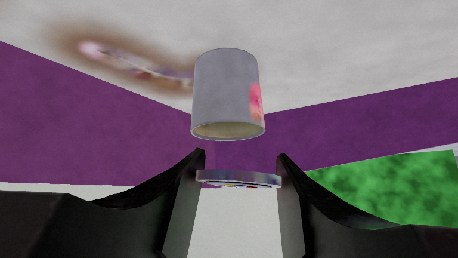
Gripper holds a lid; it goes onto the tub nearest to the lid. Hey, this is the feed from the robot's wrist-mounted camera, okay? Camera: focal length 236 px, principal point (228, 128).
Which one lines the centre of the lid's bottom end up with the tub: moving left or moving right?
Left

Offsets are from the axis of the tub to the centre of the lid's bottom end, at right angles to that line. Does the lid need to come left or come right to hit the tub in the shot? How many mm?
Left, 5.1 mm

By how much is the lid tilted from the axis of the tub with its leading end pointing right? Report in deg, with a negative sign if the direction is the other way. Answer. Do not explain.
6

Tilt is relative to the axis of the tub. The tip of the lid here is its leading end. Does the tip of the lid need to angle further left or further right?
Further left

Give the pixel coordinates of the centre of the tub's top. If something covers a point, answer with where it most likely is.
(228, 132)

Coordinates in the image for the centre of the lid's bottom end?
(238, 175)

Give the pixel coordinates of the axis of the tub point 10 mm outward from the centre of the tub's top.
(228, 149)

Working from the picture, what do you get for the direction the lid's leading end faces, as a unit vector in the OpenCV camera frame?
[0.07, -0.96, 0.28]

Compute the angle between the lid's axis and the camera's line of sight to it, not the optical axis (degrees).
85 deg

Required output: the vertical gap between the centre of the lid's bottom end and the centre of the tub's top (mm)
24.8 mm

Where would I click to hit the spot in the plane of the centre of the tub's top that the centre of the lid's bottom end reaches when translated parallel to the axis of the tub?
(236, 132)

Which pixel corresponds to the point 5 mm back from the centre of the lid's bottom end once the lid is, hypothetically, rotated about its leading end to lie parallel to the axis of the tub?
(238, 184)
